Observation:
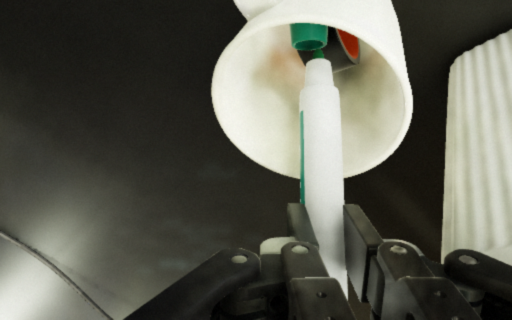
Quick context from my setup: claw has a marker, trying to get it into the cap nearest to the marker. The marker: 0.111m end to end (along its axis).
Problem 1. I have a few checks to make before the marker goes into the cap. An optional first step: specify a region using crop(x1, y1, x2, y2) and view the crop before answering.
crop(260, 20, 390, 150)
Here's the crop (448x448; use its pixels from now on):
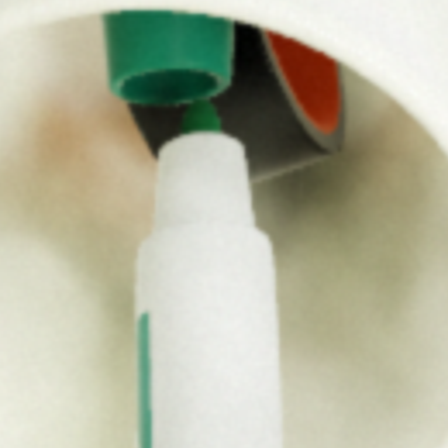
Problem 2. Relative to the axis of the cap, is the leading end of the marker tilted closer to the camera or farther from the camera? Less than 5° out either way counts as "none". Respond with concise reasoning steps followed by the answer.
If it were straight, the marker would be seen about 72° from end-on
It's seen about 60° from end-on
Its rear end leans 72 - 60 = 12° closer to the camera, so its leading end points farther from the camera
=> farther
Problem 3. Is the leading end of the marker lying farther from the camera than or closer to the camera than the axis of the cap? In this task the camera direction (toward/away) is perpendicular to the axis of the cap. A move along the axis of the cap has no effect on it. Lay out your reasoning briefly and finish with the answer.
Leading end at (200, 104), cap at (169, 86)
Gap along the axis ≈ 3.6 mm
Pushed straight in, it lands at (200, 78)
Its miss has a component of 7.2 px closer to the camera
Scale that way ≈ 2.49 px/mm
Offset = 7.2 / 2.49 = 2.9 mm
=> closer
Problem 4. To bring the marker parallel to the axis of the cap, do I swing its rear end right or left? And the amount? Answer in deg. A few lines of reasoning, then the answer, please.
Leading end at (200, 104)
30 mm back along its center line: (205, 313)
If it were straight, that would be at (199, 327)
The difference has a component of 5.2 px right
At about 7.78 px/mm, that's 5.2 / 7.78 = 0.7 mm
Its rear end leans asin(0.7 / 30) = 1° that way, so its leading end points left
=> left, 1°
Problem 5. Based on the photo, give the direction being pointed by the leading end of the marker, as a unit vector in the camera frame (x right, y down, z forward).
[0.02, -0.96, 0.27]
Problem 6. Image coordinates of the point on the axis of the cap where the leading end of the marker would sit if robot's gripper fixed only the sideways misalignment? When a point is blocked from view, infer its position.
(169, 112)
